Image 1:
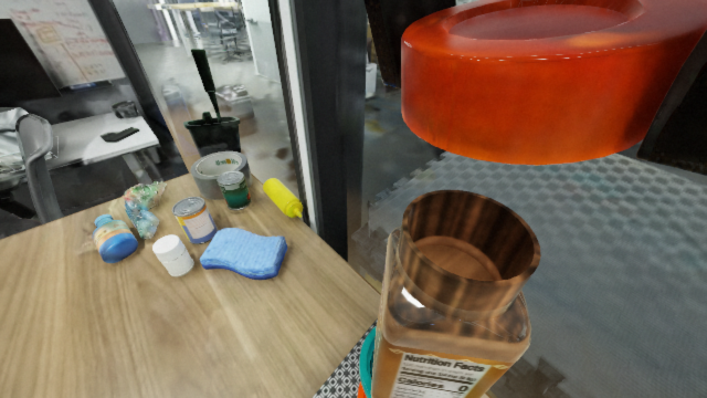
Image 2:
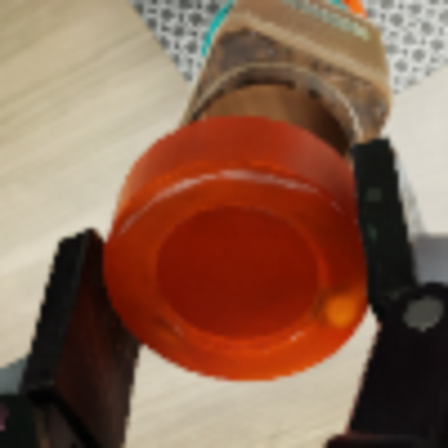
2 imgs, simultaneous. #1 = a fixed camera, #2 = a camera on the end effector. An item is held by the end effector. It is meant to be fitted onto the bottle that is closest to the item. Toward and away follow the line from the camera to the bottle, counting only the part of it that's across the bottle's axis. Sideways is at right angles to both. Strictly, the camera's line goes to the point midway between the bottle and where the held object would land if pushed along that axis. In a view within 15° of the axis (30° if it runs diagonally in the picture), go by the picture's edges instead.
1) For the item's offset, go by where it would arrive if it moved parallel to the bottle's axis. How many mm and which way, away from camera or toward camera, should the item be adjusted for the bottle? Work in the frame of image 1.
1.6 mm toward the camera.
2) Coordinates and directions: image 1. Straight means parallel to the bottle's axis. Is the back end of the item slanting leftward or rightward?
It slants leftward.
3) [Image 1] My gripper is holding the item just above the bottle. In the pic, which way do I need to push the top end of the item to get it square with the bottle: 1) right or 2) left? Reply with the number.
1
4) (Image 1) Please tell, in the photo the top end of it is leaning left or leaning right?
left
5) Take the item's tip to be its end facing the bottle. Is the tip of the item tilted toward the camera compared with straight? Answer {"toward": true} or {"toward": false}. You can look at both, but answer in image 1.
{"toward": false}
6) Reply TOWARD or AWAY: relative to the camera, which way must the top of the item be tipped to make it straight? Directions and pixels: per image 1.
AWAY
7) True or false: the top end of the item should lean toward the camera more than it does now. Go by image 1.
False
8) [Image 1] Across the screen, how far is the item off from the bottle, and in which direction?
1.5 mm to the left
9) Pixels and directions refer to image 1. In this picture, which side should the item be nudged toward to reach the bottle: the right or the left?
It should be nudged toward the right.
